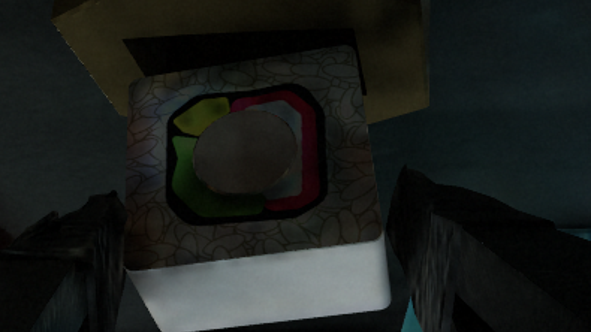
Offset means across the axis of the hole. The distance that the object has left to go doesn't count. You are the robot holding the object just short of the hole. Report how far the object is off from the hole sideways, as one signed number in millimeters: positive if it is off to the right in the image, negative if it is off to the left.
+1 mm
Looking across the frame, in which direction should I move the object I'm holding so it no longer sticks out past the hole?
To the left.
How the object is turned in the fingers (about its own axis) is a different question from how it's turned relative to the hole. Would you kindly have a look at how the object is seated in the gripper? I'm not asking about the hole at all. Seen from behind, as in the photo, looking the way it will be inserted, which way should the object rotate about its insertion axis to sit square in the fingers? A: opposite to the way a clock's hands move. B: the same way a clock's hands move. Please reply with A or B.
B
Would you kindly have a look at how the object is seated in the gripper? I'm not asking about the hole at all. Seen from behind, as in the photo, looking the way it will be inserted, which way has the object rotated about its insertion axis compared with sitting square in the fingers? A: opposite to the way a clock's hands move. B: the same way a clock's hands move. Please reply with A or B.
A
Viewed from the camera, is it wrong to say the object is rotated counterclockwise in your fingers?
No
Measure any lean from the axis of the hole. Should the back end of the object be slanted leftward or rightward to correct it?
It should be slanted leftward.
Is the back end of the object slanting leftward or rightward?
It slants rightward.
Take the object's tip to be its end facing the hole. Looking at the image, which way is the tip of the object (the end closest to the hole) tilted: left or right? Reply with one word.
left
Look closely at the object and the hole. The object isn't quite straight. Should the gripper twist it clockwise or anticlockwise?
anticlockwise
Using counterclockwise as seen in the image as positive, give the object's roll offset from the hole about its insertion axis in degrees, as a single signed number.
-2
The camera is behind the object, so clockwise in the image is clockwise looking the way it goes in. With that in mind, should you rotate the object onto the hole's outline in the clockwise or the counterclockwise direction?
Rotate it in the counterclockwise direction.
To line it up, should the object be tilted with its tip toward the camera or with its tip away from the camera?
Tilt it 13° with its tip toward the camera.
